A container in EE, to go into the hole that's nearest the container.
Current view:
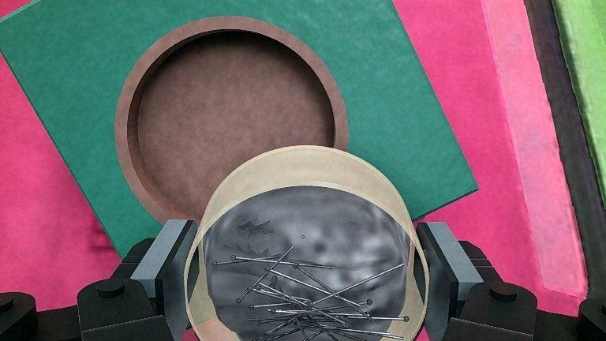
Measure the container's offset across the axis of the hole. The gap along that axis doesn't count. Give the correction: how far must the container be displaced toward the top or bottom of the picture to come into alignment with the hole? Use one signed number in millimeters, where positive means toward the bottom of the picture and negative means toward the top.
-28.4 mm
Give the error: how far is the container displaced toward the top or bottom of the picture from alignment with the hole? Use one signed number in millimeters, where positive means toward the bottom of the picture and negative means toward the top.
+28.4 mm
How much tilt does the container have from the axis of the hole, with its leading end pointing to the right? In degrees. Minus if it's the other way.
0
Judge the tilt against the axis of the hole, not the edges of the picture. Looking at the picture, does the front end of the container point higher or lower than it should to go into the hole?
higher
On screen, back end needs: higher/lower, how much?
Higher, 11°
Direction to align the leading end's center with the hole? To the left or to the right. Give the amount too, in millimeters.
21.6 mm left
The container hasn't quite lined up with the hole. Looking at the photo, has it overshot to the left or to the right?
It has overshot to the right.
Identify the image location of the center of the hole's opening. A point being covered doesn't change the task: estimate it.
(231, 136)
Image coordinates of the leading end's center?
(306, 244)
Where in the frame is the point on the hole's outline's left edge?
(126, 136)
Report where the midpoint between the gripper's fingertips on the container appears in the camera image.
(306, 259)
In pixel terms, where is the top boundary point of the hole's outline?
(229, 28)
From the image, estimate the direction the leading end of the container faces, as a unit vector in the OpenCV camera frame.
[0.01, -0.36, 0.93]
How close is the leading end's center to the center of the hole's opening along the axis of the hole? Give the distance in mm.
Can't tell exactly from nearly end-on: probably 3 to 21 mm. A side view would settle it.
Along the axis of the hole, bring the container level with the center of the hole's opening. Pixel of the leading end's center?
(306, 232)
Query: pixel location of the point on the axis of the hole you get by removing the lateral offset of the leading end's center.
(225, 141)
